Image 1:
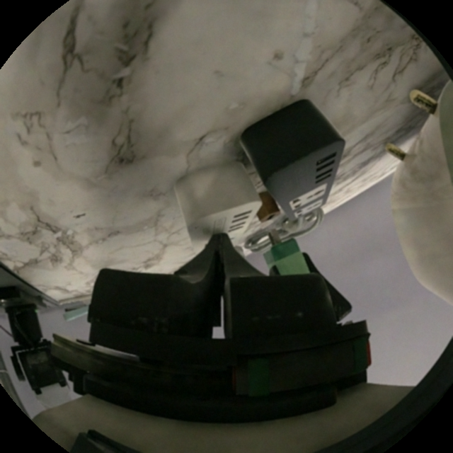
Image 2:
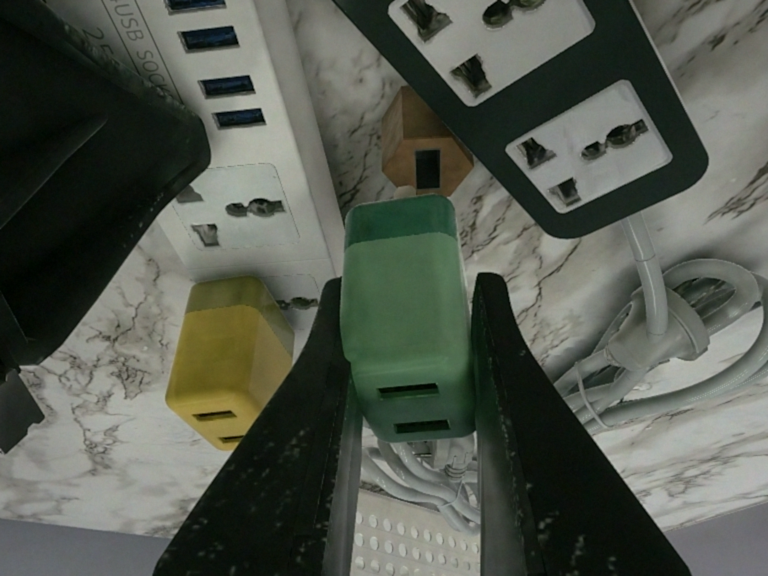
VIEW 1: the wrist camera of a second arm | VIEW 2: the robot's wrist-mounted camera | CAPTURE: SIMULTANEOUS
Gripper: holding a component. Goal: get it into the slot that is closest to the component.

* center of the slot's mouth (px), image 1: (270, 217)
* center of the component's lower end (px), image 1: (271, 230)
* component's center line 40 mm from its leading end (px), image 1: (286, 267)
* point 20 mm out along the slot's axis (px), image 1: (278, 235)
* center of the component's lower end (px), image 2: (409, 203)
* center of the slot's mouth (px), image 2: (427, 170)
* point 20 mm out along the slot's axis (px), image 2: (431, 220)
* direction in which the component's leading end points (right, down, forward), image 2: [0.00, -0.81, 0.59]
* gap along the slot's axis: 13.0 mm
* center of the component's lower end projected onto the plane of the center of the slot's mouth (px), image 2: (407, 171)
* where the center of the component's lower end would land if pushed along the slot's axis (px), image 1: (265, 218)
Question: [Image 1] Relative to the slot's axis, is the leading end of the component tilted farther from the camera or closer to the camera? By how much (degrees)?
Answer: 0 deg
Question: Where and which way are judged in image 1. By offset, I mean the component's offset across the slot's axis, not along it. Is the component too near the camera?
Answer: Yes
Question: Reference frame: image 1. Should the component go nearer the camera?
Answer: No
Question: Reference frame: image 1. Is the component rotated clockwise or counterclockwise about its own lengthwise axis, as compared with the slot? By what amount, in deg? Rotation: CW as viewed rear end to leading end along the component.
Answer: counterclockwise, 8 deg
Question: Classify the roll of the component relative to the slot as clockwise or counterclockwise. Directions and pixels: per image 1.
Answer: counterclockwise
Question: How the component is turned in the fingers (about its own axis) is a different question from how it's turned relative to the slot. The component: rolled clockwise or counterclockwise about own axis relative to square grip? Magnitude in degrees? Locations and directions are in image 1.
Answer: counterclockwise, 10 deg
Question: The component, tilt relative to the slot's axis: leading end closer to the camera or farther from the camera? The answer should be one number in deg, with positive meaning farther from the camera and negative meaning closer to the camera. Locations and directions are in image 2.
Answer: 0
